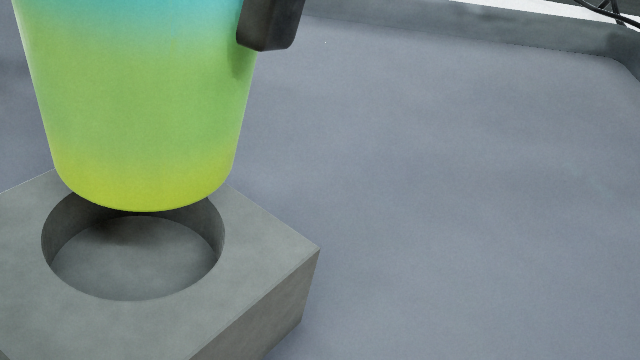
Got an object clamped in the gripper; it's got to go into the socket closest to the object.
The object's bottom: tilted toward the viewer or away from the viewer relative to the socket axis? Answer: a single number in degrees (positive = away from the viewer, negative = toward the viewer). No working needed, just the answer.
-1
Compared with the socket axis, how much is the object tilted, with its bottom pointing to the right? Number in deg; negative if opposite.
1
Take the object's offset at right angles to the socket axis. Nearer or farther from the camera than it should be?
farther
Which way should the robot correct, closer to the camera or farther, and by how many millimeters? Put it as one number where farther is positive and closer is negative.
-7.1 mm
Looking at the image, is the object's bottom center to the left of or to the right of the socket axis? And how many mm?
2.9 mm right
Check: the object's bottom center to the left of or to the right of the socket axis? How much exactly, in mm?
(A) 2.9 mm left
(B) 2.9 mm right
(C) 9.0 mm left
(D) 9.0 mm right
B
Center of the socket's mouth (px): (136, 231)
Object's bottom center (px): (146, 158)
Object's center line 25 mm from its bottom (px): (146, 86)
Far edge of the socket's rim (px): (137, 174)
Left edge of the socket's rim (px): (41, 233)
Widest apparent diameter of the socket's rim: 184 px
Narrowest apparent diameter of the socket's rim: 126 px
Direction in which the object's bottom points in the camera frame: [-0.17, 0.77, 0.62]
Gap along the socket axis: 23.9 mm
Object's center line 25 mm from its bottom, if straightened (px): (147, 87)
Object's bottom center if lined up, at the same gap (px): (136, 173)
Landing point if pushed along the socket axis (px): (146, 215)
